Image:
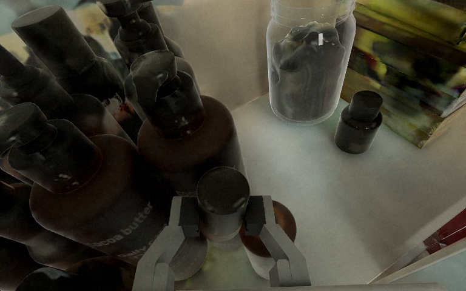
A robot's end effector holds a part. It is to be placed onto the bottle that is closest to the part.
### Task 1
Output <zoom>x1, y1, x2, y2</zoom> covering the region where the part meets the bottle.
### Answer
<zoom>150, 121, 320, 291</zoom>
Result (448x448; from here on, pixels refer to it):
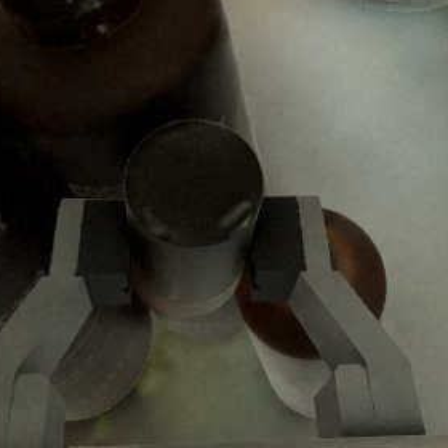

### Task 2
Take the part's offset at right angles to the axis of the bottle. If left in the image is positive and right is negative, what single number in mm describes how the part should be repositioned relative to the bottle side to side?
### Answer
-28.3 mm

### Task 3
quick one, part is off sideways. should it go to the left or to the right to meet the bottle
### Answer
to the right

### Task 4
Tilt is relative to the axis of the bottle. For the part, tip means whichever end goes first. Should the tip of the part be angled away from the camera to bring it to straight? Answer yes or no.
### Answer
no

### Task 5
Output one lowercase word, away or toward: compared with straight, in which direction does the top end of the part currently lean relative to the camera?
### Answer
toward

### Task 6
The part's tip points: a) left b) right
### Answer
a

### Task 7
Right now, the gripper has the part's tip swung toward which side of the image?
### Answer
Left
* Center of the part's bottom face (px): (187, 261)
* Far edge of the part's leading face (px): (174, 211)
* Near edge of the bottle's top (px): (326, 316)
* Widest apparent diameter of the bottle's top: 101 px
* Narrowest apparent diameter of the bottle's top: 98 px
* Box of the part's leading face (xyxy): [133, 210, 242, 318]
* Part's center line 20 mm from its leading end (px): (190, 230)
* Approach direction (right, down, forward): [0.17, 0.61, 0.78]
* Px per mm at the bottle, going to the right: 3.7
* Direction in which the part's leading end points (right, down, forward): [-0.07, 0.60, 0.79]
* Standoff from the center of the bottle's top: 19.1 mm
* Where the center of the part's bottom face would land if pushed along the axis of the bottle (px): (202, 286)
